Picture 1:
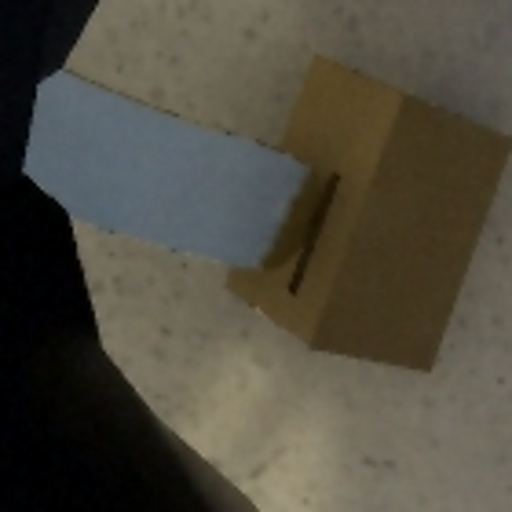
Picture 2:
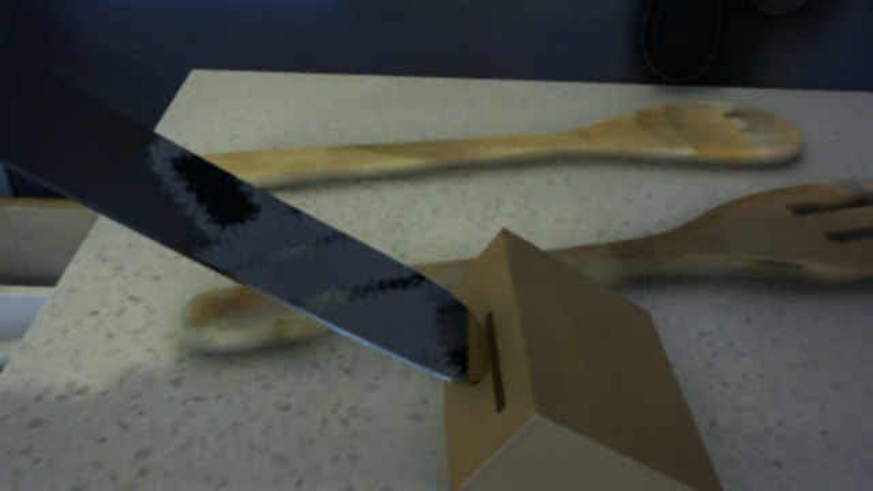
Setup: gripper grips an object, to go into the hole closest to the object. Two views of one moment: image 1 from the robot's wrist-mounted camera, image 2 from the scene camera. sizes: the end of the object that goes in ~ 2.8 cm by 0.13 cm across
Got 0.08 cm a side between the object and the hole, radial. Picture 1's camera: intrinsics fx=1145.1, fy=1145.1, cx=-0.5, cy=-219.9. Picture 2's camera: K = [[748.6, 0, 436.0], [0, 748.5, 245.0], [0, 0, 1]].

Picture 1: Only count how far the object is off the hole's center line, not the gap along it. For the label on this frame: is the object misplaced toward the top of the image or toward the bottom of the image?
Top

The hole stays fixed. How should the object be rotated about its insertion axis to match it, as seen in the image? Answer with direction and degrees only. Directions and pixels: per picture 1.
counterclockwise 3 degrees

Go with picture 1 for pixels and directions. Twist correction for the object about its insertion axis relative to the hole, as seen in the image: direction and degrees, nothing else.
counterclockwise 3°
